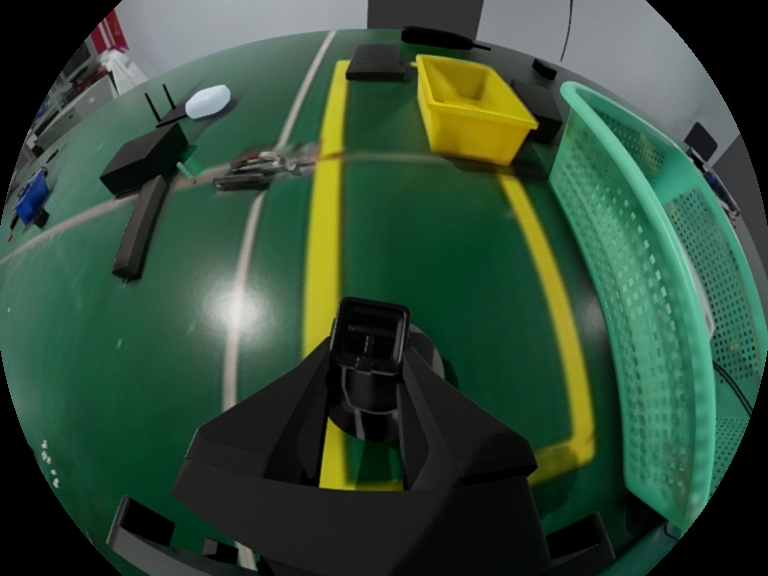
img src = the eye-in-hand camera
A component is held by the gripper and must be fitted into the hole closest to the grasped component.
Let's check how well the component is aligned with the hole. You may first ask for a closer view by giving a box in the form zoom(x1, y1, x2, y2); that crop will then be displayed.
zoom(270, 240, 490, 460)
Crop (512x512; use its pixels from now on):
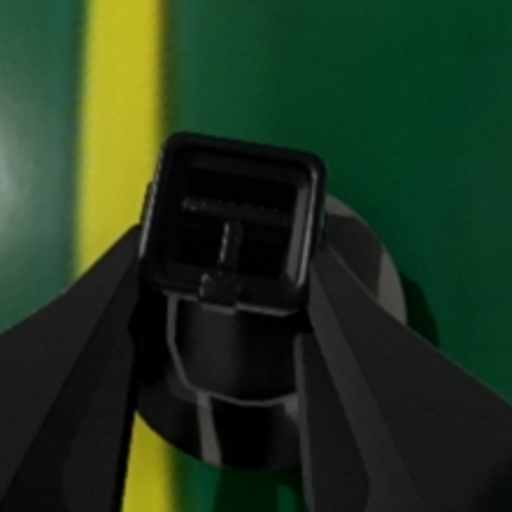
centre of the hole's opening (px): x=257, y=320
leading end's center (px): x=235, y=244
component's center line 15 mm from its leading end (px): x=233, y=228
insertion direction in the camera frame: [-0.05, 0.40, 0.91]
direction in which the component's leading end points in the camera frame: [-0.03, 0.40, 0.92]
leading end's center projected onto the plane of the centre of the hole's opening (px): x=235, y=245
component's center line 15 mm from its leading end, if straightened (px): x=235, y=228
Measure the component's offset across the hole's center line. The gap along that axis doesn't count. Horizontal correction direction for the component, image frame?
right
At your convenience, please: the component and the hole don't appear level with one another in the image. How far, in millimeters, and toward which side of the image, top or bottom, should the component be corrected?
Toward the bottom, 15.5 mm
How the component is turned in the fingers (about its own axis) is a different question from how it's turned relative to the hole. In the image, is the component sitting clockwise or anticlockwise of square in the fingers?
clockwise
